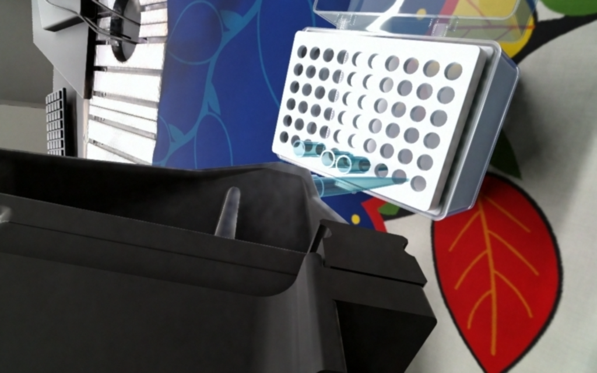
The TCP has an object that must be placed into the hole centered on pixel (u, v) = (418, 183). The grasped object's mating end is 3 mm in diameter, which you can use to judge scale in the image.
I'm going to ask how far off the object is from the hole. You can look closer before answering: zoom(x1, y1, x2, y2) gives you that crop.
zoom(320, 100, 450, 230)
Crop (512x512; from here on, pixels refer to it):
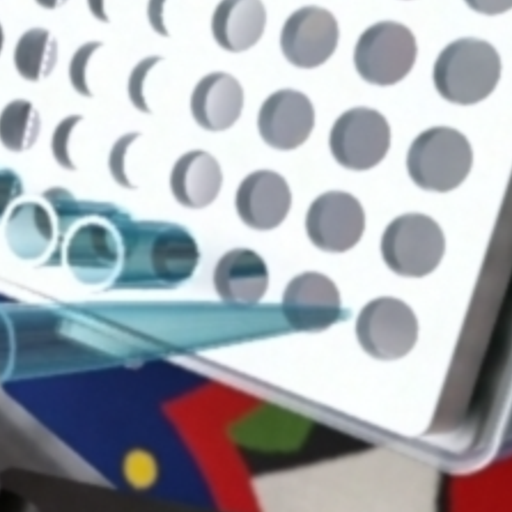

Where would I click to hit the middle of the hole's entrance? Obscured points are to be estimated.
[386, 328]

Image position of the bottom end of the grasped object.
[348, 313]

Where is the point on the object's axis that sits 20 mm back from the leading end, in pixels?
[225, 323]

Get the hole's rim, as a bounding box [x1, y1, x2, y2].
[356, 296, 418, 361]

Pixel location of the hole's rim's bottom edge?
[388, 361]

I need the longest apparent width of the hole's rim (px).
64

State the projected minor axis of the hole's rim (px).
61

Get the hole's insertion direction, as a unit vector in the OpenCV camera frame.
[0.67, -0.04, 0.74]

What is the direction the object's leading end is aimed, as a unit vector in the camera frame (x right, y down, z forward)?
[0.81, -0.06, 0.58]

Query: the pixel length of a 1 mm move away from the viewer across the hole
7.9

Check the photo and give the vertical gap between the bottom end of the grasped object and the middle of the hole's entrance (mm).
17.0

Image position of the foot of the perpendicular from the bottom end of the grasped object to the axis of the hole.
[322, 333]

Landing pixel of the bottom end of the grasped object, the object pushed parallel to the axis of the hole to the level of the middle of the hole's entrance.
[411, 310]

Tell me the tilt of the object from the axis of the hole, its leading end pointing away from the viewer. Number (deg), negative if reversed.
-12

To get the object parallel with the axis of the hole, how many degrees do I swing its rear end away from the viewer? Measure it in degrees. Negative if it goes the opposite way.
-12

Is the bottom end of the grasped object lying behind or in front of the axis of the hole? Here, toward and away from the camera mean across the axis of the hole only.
in front

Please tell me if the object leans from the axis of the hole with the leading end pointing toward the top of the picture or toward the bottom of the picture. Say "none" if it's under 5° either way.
none

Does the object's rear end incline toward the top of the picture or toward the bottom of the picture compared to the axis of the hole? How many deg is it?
1° down
